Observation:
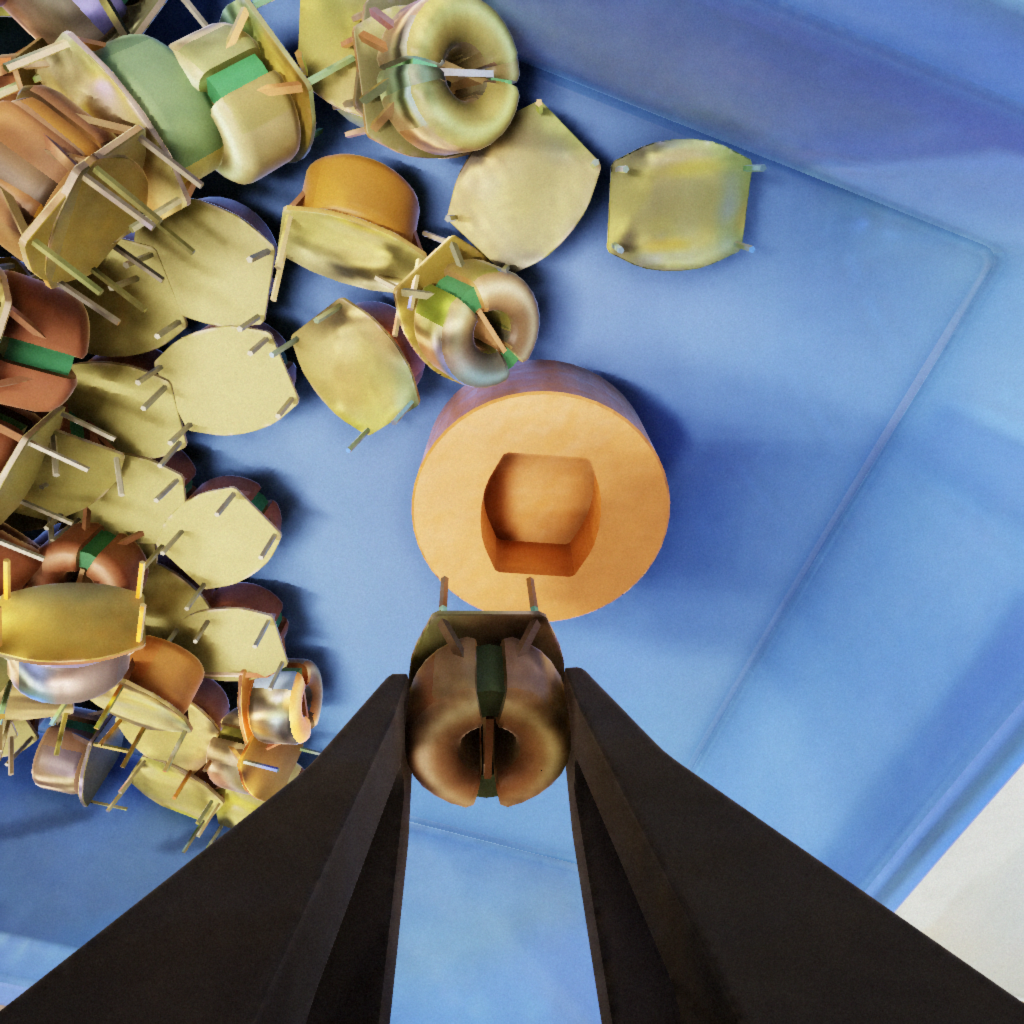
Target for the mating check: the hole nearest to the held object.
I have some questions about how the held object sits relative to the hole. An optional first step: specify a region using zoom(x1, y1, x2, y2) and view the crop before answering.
zoom(240, 380, 770, 910)
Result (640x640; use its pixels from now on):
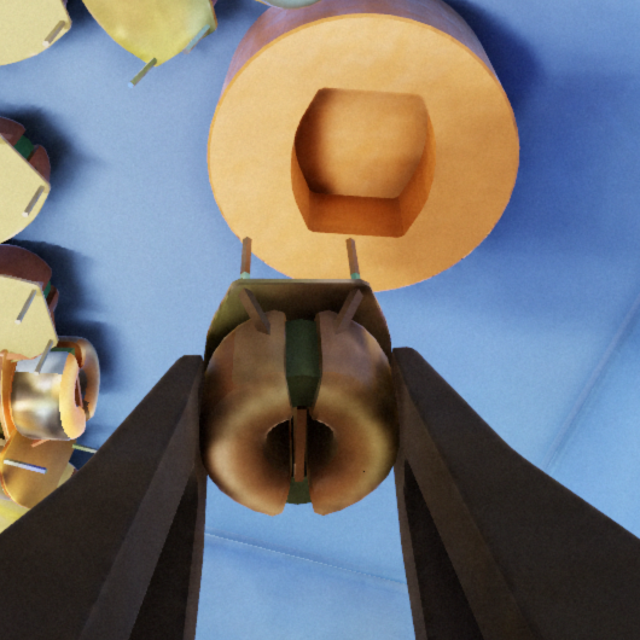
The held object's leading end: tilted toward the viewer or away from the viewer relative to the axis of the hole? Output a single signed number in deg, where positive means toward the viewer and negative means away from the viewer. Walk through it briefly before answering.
If it were straight, the held object would be seen about 37° from end-on
It's seen about 37° from end-on
Its back end leans 37 - 37 = 0°
Answer: 0
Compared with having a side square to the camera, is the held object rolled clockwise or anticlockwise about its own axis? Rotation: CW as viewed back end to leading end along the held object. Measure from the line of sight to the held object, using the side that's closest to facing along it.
Clockwise
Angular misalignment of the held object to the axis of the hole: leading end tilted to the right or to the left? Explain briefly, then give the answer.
Leading end at [296, 315]
20 mm back along its center line: [299, 404]
If it were straight, that would be at [290, 404]
The difference has a component of 8.4 px to the right
At about 7.25 px/mm, that's 8.4 / 7.25 = 1.2 mm
Its back end leans asin(1.2 / 20) = 3° that way, so its leading end points to the left
Answer: Left
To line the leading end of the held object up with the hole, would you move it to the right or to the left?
Right
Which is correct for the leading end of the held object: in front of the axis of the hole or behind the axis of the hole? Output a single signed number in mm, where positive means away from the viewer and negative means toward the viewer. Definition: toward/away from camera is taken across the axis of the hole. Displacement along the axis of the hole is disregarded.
+1.7
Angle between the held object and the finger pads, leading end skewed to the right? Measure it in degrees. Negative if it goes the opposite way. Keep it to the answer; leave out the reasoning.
0
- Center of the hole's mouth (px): [362, 165]
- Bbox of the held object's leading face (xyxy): [242, 236, 354, 387]
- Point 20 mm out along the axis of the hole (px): [366, 213]
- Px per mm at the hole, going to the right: 4.7
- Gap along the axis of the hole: 49.0 mm
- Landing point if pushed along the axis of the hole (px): [305, 173]
